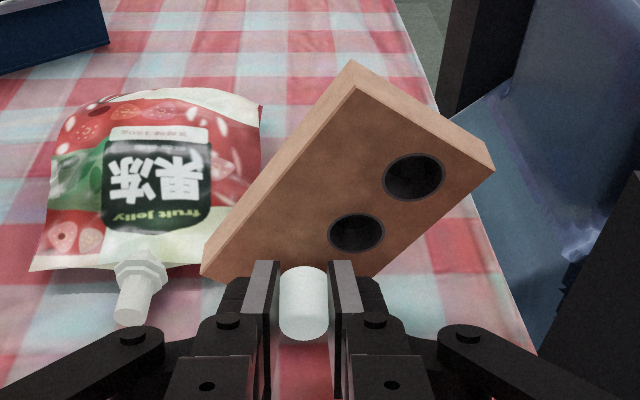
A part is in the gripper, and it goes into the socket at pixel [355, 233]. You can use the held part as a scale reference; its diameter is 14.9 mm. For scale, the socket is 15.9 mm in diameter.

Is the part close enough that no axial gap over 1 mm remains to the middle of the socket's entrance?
no

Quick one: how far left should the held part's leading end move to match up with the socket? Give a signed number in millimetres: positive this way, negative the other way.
-16

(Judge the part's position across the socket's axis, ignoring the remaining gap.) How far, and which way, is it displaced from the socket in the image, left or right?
16 mm left

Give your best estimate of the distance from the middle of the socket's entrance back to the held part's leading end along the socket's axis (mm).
12

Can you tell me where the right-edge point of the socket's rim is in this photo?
(382,232)

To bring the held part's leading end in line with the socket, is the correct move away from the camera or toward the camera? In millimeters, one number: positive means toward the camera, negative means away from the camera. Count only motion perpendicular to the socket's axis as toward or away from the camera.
6

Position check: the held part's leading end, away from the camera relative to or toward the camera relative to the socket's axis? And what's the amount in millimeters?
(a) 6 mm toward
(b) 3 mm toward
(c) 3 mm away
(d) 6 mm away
d

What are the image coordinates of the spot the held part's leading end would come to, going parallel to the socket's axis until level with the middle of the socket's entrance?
(304,250)

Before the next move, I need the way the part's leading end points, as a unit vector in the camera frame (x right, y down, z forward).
[-0.01, -0.68, 0.73]

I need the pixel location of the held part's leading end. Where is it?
(304,281)

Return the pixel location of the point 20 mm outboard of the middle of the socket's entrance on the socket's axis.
(361,286)

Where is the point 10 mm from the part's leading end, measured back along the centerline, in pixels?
(304,310)

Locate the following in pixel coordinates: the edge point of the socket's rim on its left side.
(329,235)

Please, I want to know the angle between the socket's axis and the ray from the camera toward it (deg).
46.6

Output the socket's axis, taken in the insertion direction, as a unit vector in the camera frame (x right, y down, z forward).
[-0.03, -0.68, 0.73]

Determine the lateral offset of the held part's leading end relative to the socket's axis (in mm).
17
